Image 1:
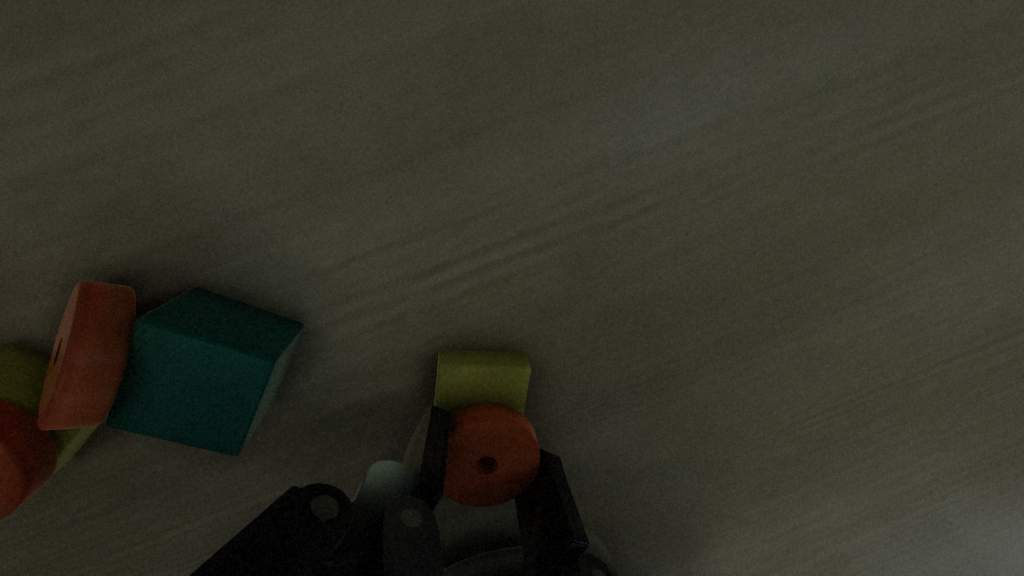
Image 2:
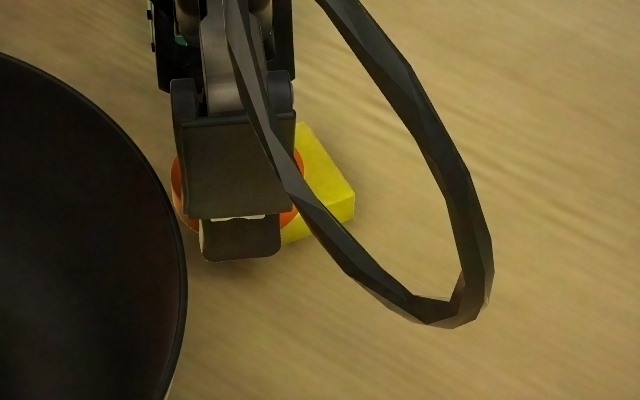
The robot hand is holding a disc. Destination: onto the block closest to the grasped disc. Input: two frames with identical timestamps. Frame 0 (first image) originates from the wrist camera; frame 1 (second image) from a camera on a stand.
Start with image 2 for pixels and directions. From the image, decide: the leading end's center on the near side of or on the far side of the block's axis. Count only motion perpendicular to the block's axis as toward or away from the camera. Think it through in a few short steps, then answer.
Image 2: leading end at [239, 194], block at [283, 173]
Image 1: leading end at [484, 444], block at [481, 404]
Let g be the gap along the axis, d the offset away from image 2's camera, and s the offset to the right in image 2
s ≈ -12.4 mm
In image 2 it looks -6.5 mm out along the axis: 0.65 g + 0.76 d + 0.01 s = -6.5
In image 1 it looks 13.4 mm out along the axis: 0.59 g - 0.54 d - 0.6 s = 13.4
Solving: g = 1.4 mm, d = -9.6 mm
Answer: near side
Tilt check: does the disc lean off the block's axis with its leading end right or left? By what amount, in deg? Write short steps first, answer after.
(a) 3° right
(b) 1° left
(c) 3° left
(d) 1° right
Leading end at [239, 194]
10 mm back along its center line: [237, 170]
If it were straight, that would be at [239, 171]
The difference has a component of 1.7 px left
At about 3.64 px/mm, that's 1.7 / 3.64 = 0.5 mm
Its rear end leans asin(0.5 / 10) = 3° that way, so its leading end points right
Answer: a
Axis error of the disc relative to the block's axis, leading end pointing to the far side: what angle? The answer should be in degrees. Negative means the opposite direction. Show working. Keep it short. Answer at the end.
Leading end at [239, 194]
10 mm back along its center line: [237, 170]
If it were straight, that would be at [239, 171]
The difference has a component of 1.6 px to the far side
At about 2.76 px/mm, that's 1.6 / 2.76 = 0.6 mm
Its rear end leans asin(0.6 / 10) = 3° that way, so its leading end points to the near side
Answer: -3
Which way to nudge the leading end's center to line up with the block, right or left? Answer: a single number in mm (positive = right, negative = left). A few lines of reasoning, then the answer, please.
Leading end at [239, 194], block at [283, 173]
Gap along the axis ≈ 1.4 mm
Pushed straight on, it lands at [239, 198]
Its miss has a component of 44.1 px left
Scale that way ≈ 3.55 px/mm
Offset = 44.1 / 3.55 = 12.4 mm
Answer: +12.4
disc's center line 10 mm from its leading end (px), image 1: [485, 465]
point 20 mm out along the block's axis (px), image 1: [488, 445]
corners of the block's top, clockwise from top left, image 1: [438, 364], [532, 367], [519, 440], [431, 441]
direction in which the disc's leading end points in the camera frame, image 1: [-0.10, -0.33, 0.94]
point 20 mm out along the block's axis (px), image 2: [284, 125]
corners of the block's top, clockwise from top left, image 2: [210, 152], [305, 118], [357, 193], [260, 230]
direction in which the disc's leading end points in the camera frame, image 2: [0.01, 0.68, 0.73]
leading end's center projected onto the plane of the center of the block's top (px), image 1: [484, 441]
